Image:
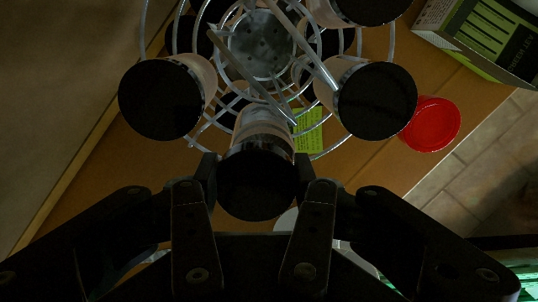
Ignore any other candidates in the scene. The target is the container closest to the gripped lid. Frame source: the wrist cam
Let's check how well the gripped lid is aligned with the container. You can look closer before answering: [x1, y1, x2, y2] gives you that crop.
[190, 80, 340, 230]
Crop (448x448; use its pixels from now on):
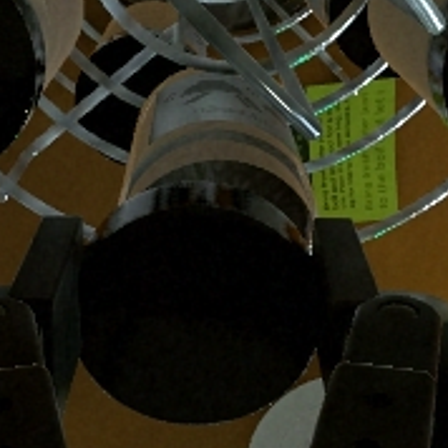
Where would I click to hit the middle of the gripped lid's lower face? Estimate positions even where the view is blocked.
(197, 290)
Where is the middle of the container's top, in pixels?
(217, 230)
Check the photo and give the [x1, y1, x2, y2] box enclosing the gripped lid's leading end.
[77, 180, 315, 389]
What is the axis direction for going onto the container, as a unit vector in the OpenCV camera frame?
[-0.04, -0.34, 0.94]
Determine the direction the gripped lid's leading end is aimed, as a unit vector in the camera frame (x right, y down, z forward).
[-0.03, -0.40, 0.91]
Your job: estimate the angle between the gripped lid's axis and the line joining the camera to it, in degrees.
29
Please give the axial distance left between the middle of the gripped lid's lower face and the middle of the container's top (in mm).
23.7
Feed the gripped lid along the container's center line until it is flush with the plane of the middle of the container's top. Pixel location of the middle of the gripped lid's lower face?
(196, 243)
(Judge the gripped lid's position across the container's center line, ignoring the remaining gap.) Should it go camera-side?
Yes.
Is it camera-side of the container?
No.
